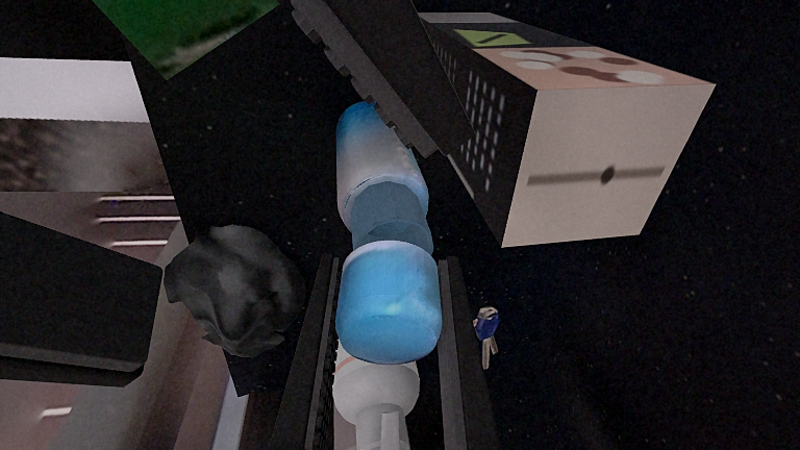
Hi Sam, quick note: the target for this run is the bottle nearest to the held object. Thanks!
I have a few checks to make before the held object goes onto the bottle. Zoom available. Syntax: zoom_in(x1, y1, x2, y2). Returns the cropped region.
zoom_in(260, 190, 460, 390)
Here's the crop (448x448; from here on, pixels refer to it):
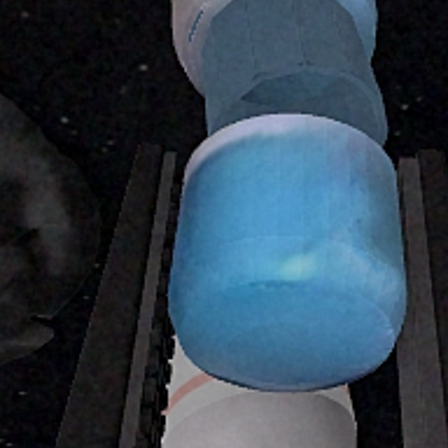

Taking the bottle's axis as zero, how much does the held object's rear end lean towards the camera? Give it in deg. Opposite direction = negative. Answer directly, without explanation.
-5

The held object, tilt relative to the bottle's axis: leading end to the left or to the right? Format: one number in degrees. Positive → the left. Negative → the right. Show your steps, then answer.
Leading end at (290, 189)
30 mm back along its center line: (286, 340)
If it were straight, that would be at (316, 327)
The difference has a component of 32.1 px to the left
At about 6.57 px/mm, that's 32.1 / 6.57 = 4.9 mm
Its rear end leans asin(4.9 / 30) = 9° that way, so its leading end points to the right
Final answer: -9

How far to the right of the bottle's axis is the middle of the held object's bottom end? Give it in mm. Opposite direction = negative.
-3.5

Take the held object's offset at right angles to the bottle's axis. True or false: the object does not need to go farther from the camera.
True

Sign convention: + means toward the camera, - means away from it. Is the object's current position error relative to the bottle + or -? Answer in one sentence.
The error is -.

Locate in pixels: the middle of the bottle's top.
(300, 138)

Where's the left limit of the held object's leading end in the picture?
(186, 197)

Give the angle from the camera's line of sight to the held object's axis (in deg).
50

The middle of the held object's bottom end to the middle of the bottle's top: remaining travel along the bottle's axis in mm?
5.0 mm

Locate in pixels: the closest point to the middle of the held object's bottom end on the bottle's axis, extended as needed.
(303, 156)

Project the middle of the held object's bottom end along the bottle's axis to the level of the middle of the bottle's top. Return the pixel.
(287, 170)
